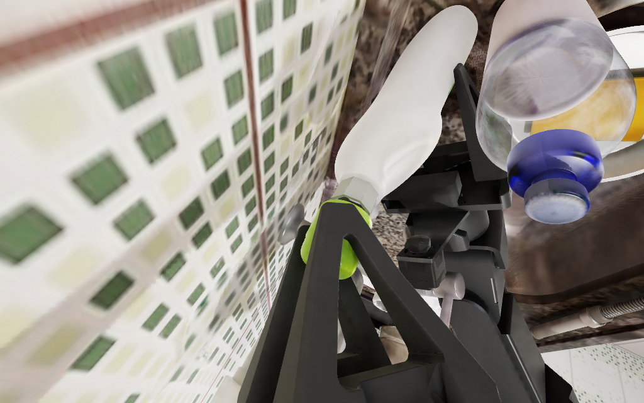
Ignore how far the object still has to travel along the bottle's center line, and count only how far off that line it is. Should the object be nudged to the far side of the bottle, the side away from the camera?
No

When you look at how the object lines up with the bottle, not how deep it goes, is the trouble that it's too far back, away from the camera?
Yes

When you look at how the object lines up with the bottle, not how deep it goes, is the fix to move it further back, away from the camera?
No

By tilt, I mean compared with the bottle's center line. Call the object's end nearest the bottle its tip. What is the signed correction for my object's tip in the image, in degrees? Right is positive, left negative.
3.5°
